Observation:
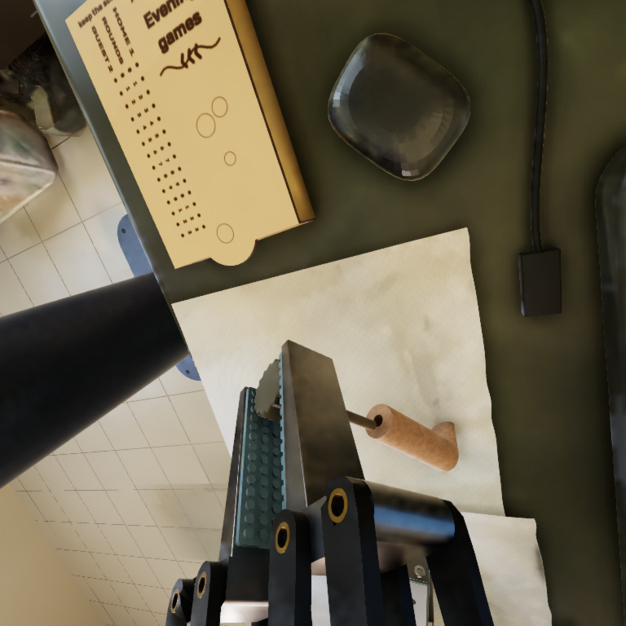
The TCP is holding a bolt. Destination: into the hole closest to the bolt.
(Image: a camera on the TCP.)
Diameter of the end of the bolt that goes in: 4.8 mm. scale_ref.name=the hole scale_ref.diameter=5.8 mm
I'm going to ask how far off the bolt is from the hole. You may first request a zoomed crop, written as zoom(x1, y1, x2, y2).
zoom(320, 380, 420, 480)
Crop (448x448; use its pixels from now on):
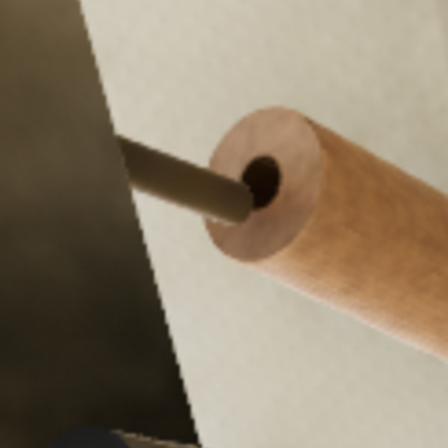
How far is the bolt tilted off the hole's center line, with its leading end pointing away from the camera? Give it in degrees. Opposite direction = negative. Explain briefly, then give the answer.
If it were straight, the bolt would be seen about 46° from end-on
It's seen about 49° from end-on
Its rear end leans 49 - 46 = 3° away from the camera, so its leading end points toward the camera
=> -3
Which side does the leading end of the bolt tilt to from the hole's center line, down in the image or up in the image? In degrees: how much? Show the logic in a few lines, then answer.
Leading end at (239, 205)
10 mm back along its center line: (170, 179)
If it were straight, that would be at (175, 173)
The difference has a component of 7.5 px down in the image
At about 9.6 px/mm, that's 7.5 / 9.6 = 0.8 mm
Its rear end leans asin(0.8 / 10) = 5° that way, so its leading end points up in the image
=> Up, 5°
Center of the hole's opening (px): (259, 182)
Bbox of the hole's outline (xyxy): [239, 156, 280, 208]
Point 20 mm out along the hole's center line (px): (131, 116)
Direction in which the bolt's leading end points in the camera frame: [0.81, 0.42, 0.41]
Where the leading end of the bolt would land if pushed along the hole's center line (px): (252, 212)
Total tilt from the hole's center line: 5°
